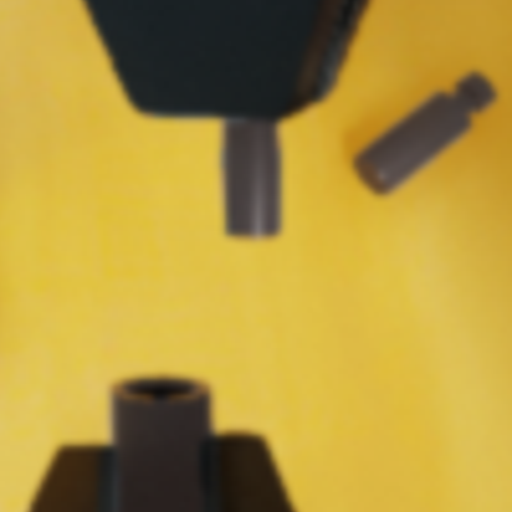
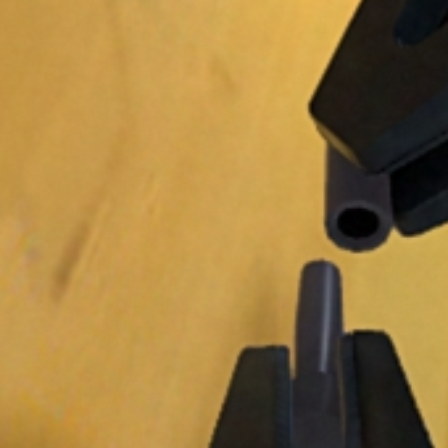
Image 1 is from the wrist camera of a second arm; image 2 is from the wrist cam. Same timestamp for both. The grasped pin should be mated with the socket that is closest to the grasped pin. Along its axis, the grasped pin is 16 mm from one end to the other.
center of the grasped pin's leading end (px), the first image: (253, 235)
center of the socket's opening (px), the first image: (160, 387)
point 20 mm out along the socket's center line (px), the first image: (155, 144)
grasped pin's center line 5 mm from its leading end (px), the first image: (251, 175)
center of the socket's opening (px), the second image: (357, 226)
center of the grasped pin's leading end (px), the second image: (320, 274)
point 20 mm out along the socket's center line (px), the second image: (360, 396)
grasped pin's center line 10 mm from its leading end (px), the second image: (317, 369)
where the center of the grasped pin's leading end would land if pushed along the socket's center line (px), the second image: (323, 182)
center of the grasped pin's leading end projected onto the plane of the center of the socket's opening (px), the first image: (257, 385)

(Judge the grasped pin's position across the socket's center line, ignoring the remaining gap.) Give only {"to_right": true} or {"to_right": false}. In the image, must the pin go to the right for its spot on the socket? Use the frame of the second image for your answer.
{"to_right": true}

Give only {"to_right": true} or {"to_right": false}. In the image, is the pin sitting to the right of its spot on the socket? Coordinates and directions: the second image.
{"to_right": false}

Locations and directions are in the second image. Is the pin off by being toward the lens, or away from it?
Toward the lens, 7 mm.

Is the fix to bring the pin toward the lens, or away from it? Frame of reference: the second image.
Away from the lens, 7 mm.
